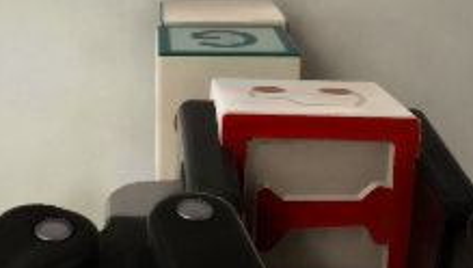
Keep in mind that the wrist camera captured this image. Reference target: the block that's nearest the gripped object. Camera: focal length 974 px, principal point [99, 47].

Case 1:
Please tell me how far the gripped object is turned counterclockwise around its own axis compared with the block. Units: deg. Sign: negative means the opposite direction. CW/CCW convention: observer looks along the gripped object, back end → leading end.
-1

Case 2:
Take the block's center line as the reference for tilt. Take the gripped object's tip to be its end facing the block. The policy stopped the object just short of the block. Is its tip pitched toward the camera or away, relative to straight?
Its tip is pitched away from the camera.

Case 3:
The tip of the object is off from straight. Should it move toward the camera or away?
toward

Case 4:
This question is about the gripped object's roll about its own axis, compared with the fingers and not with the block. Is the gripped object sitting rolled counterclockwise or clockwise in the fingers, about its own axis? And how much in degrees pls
1° counterclockwise

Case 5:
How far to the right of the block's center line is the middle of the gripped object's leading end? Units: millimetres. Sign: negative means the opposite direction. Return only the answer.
9.1

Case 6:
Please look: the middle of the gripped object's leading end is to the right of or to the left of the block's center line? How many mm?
9.1 mm right

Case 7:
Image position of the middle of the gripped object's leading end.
[289, 159]

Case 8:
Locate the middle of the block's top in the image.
[228, 123]

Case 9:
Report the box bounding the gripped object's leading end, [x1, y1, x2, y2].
[205, 77, 376, 239]

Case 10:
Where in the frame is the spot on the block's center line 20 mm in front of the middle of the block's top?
[236, 155]

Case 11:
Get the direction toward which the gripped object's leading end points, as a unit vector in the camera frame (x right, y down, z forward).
[0.05, -0.15, 0.99]

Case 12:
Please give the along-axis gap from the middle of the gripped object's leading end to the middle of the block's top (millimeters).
25.0

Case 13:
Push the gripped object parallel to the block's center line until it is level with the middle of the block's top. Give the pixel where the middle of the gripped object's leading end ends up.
[272, 118]

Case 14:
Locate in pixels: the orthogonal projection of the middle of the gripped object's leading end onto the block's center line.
[239, 164]

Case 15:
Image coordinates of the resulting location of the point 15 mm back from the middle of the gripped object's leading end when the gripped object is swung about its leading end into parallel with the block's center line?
[302, 189]

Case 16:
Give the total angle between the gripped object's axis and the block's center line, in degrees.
4
